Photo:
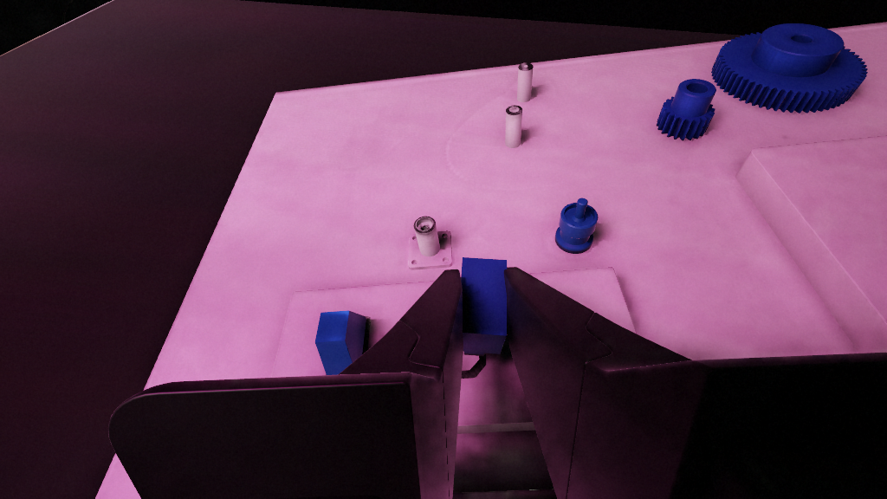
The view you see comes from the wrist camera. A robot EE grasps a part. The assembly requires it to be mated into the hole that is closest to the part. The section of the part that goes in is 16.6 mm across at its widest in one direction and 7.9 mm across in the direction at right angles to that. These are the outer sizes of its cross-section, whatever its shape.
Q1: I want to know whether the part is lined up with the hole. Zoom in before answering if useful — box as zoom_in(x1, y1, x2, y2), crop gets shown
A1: zoom_in(420, 220, 570, 370)
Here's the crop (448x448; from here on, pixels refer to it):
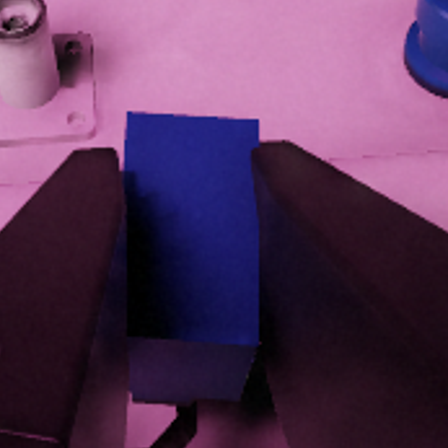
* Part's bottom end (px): (173, 326)
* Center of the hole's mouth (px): (127, 366)
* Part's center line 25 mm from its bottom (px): (187, 229)
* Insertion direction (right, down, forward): [0.11, 0.61, 0.79]
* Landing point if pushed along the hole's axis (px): (174, 342)

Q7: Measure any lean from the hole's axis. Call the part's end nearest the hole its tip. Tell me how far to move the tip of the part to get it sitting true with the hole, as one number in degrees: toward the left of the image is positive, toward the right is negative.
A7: -4°

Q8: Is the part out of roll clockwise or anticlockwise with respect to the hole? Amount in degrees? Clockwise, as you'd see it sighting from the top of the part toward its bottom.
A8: Clockwise, 6°

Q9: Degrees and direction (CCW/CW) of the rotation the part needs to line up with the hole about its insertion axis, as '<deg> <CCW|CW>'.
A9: 6 CCW

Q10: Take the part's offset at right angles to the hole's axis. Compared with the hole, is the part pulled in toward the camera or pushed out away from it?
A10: Pushed out

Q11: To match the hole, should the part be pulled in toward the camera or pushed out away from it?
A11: Pulled in

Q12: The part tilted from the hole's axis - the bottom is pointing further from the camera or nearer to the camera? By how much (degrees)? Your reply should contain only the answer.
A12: Further, 7°

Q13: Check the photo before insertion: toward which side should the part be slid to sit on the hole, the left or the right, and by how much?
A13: The left, 5.3 mm

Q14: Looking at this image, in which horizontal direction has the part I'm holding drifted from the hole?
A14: To the right.

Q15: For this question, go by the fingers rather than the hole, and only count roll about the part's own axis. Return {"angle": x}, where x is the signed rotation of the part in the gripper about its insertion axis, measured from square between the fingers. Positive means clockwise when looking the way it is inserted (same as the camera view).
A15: {"angle": 7}

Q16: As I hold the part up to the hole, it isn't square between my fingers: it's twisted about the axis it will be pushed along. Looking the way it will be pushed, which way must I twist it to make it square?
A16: Counterclockwise
